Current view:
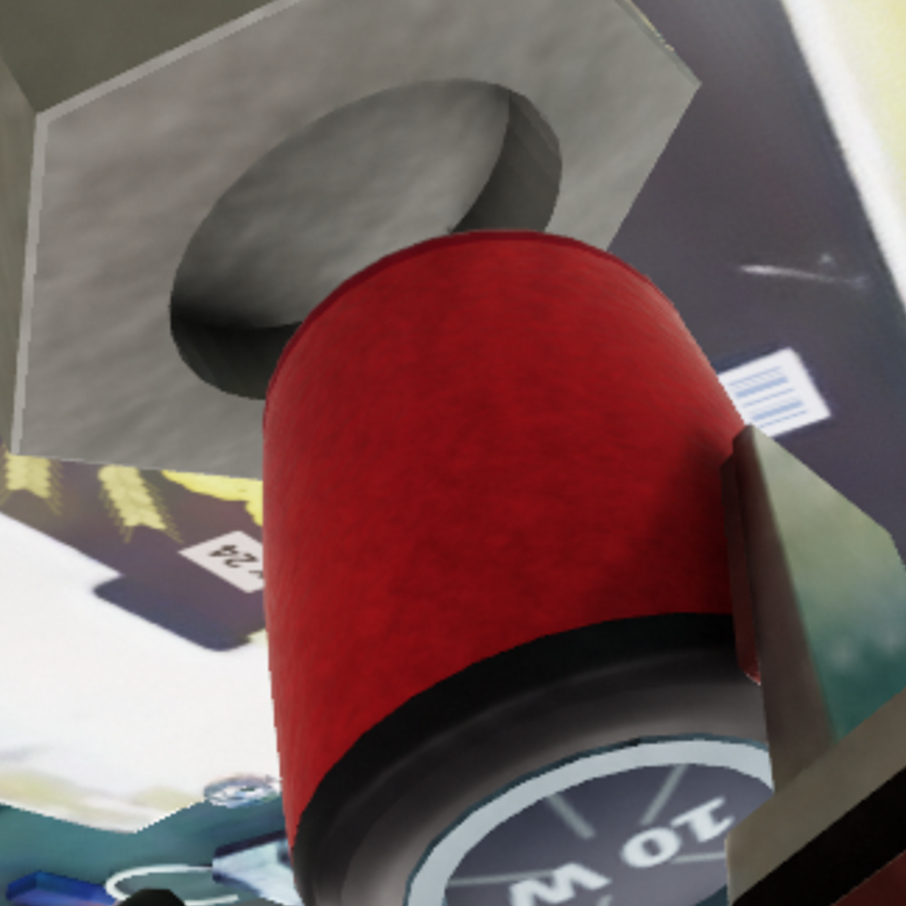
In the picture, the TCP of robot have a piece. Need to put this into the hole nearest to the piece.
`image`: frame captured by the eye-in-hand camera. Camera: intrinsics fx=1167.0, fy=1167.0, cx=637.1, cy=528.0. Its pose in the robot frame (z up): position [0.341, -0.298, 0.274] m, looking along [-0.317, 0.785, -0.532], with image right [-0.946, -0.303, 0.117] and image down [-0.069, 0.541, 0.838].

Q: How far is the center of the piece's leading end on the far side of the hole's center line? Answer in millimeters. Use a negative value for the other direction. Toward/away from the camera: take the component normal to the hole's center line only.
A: -0.8
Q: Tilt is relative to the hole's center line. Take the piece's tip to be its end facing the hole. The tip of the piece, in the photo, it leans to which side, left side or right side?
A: right
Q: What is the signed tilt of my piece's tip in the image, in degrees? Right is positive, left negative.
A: 11.4°
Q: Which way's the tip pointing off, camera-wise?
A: Away from the camera.
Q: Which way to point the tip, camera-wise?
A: Toward the camera.
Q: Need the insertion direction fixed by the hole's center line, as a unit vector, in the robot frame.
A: [0.49, -0.04, -0.87]
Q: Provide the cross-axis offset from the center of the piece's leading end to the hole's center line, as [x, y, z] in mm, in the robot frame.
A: [-0.6, 0.5, -0.4]
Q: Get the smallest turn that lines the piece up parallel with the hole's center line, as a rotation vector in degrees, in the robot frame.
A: [-16, -25, -8]
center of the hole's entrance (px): x=380, y=258
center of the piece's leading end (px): x=488, y=419
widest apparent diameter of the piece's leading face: 434 px
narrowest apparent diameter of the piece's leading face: 342 px
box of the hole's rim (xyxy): [169, 80, 560, 399]
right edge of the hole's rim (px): x=559, y=139
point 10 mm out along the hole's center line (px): x=408, y=298
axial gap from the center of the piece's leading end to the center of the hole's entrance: 38.8 mm
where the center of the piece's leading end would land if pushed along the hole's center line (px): x=377, y=257
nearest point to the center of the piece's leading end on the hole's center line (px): x=491, y=420
